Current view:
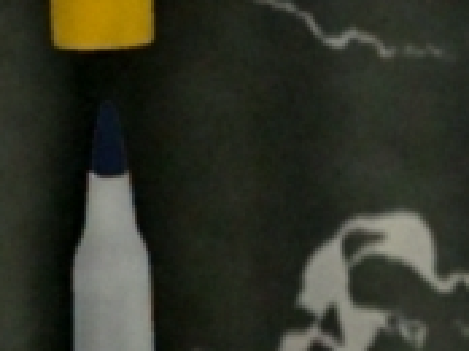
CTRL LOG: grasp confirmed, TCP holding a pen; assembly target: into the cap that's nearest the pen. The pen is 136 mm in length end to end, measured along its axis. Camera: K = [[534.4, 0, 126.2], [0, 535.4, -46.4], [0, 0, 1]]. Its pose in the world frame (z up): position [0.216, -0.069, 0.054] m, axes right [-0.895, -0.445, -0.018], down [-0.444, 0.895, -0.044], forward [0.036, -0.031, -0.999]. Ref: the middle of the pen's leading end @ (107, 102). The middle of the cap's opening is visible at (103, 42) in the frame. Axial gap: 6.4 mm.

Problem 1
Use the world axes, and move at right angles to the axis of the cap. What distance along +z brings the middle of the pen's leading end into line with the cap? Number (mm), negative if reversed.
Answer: -0.4

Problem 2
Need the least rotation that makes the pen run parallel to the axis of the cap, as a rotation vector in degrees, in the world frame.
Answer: [-1, 0, 1]

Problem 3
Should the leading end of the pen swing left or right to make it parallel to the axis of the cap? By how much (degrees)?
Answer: 1° left

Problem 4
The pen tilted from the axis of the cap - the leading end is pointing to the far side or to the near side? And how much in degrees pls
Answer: 1° to the far side

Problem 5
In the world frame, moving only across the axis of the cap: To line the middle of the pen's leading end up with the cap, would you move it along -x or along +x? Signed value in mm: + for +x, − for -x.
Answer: +0.2

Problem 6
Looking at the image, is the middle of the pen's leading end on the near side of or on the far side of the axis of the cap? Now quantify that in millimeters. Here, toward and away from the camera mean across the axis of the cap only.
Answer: Can't tell exactly from this view: somewhere between 5.0 mm to the near side and 6.0 mm to the far side. I'd look again from closer, or from another side.

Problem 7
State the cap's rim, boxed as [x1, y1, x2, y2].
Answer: [60, 36, 145, 48]

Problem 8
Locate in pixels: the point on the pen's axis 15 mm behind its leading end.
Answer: (111, 244)

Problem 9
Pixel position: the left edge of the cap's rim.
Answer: (60, 44)

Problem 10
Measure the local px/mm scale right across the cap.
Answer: 9.1

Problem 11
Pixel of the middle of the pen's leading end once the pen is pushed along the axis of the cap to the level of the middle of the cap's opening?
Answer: (104, 42)
